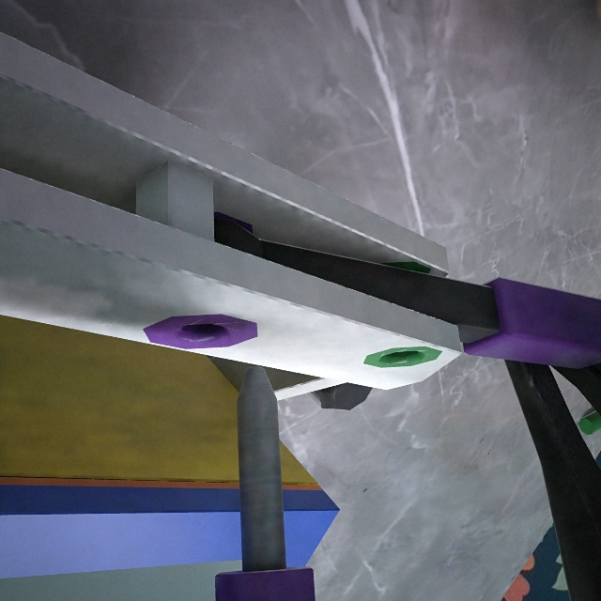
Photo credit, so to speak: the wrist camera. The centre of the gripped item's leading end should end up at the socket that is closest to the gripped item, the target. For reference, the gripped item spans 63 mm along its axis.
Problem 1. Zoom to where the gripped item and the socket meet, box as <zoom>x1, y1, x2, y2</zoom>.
<zoom>120, 250, 440, 570</zoom>
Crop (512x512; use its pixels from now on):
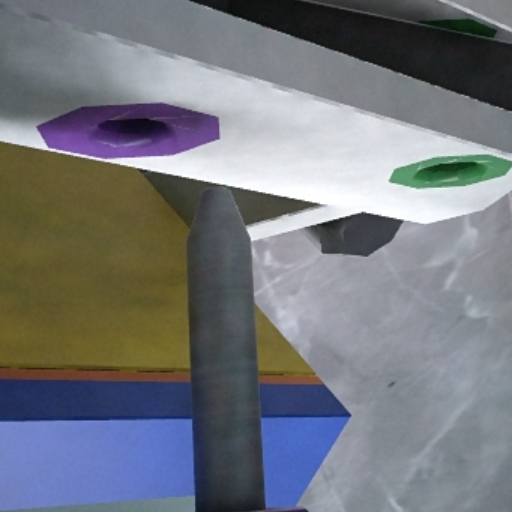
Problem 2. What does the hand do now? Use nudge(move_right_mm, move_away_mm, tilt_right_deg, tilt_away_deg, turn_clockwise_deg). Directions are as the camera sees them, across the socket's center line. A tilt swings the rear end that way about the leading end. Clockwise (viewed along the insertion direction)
nudge(-7.8, 2.4, 0, -1, 0)
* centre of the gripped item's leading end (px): (216, 188)
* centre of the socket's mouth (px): (131, 132)
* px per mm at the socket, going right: 10.5
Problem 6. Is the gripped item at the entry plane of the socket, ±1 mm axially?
no
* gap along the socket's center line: 0.65 cm
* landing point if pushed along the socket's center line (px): (213, 122)
